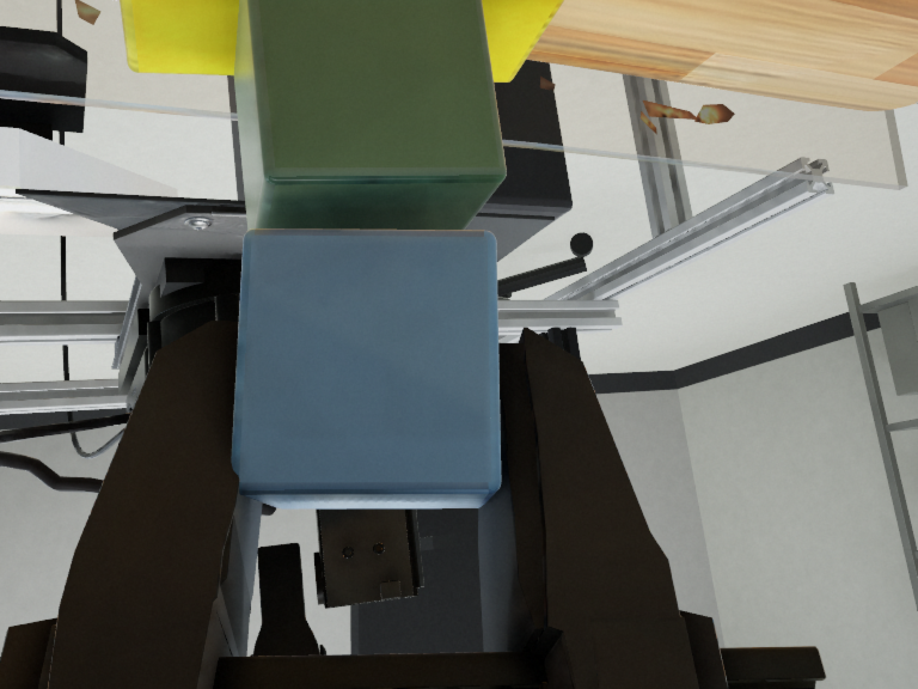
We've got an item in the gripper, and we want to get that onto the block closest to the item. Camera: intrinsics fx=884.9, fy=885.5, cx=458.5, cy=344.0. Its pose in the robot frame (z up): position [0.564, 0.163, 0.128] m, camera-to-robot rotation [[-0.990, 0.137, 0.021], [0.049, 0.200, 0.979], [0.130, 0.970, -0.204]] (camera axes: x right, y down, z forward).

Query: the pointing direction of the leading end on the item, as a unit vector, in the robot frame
[-0.12, 0.04, -0.99]
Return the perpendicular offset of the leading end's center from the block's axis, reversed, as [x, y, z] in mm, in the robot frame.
[0.2, 0.0, 0.0]
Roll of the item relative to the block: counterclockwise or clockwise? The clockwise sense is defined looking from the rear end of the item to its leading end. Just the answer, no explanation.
Counterclockwise
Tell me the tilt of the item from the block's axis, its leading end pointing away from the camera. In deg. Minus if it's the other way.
1
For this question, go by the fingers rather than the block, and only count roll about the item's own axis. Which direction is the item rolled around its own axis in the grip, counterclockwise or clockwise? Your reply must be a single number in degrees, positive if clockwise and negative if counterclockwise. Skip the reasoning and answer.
-6
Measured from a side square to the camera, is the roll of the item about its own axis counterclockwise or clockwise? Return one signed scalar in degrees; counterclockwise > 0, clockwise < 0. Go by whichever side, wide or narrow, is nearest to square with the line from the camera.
4
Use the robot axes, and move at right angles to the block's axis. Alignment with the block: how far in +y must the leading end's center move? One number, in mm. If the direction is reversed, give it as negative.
0.0
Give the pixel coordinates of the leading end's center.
(376, 266)
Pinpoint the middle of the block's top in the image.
(370, 224)
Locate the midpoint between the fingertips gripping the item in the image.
(375, 384)
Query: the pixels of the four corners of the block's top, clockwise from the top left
(263, 180), (512, 177), (447, 257), (249, 264)
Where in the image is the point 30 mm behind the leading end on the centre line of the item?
(372, 502)
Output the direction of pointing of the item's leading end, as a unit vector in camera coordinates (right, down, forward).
[0.00, -0.97, 0.24]
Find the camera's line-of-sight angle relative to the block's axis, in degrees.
70°
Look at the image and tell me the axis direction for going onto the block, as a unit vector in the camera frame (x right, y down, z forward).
[-0.13, -0.97, 0.20]
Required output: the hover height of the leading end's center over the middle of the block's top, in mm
5.8 mm
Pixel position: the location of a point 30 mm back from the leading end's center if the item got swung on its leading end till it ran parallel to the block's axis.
(404, 500)
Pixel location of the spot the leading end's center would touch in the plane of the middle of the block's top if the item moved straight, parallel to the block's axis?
(371, 224)
